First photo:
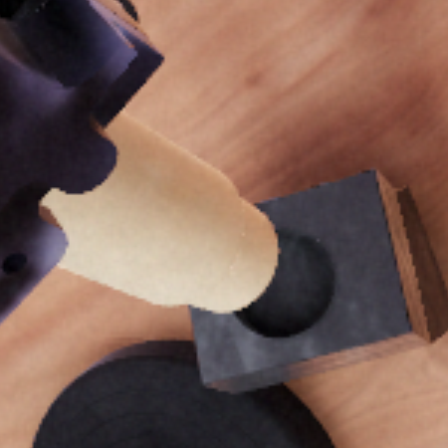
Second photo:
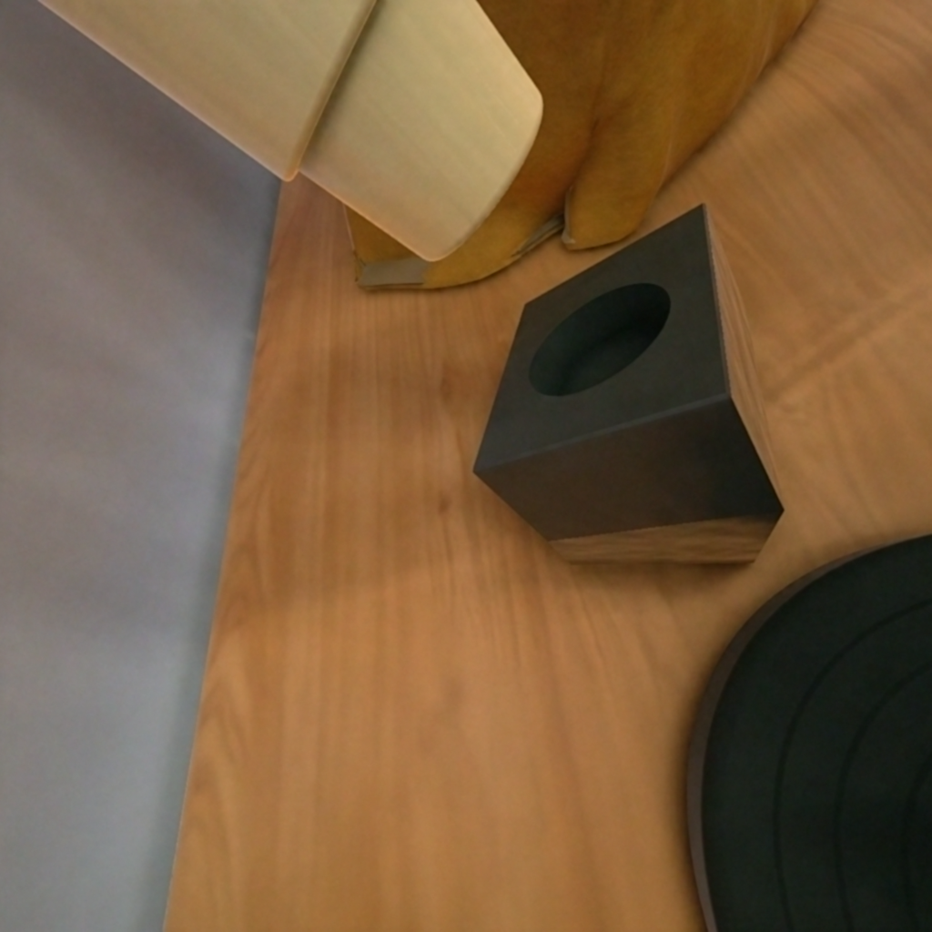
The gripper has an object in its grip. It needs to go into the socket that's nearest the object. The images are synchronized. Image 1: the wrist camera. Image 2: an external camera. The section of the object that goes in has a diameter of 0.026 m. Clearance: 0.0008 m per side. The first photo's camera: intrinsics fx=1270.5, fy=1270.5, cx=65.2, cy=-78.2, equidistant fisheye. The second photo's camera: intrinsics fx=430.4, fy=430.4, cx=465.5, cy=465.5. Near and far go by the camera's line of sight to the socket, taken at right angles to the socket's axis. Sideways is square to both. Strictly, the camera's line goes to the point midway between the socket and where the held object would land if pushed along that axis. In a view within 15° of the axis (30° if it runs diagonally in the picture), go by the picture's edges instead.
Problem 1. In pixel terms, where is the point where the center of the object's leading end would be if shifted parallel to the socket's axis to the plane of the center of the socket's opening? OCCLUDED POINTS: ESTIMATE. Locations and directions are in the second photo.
(587, 347)

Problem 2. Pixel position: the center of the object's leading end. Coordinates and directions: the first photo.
(231, 259)

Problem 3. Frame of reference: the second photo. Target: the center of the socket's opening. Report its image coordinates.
(592, 338)

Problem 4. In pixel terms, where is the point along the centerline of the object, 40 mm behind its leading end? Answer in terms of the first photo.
(129, 208)

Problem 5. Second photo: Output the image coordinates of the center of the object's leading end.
(479, 186)

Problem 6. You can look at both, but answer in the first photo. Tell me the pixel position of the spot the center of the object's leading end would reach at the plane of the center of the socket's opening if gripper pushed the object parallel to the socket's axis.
(272, 281)

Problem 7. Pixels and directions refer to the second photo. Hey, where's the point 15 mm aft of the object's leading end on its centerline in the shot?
(391, 99)

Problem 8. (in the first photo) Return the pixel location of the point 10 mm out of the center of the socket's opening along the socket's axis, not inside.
(268, 276)

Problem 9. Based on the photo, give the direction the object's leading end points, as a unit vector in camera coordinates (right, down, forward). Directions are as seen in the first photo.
[0.61, 0.45, 0.66]

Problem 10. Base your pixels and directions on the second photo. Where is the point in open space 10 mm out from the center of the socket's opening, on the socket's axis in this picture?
(564, 295)

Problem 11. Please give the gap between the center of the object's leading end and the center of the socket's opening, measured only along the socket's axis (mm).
31.9 mm

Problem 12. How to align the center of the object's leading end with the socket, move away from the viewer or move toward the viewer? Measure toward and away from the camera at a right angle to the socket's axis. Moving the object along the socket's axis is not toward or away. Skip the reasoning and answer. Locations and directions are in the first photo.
toward

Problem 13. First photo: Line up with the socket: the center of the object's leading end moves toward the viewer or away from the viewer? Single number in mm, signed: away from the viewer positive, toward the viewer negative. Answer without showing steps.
-2.0

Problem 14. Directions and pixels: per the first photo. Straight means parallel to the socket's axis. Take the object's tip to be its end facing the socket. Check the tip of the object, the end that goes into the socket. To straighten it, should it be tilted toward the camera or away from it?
Away from it

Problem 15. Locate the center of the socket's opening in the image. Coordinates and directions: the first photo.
(280, 282)
